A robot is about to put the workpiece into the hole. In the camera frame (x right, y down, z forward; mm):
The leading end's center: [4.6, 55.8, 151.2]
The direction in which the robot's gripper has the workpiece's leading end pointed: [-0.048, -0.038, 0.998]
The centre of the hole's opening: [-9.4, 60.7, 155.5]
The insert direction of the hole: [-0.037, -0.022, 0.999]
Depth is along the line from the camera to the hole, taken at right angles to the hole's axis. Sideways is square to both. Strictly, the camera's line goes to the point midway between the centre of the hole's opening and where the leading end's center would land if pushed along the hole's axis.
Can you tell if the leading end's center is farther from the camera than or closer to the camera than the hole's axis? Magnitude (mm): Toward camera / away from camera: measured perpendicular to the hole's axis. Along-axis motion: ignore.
closer, 4.2 mm
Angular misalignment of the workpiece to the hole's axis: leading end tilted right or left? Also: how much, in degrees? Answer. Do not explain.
left, 1°
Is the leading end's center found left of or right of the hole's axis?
right
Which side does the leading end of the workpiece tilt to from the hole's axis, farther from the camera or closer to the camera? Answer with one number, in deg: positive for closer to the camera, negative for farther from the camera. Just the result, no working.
1
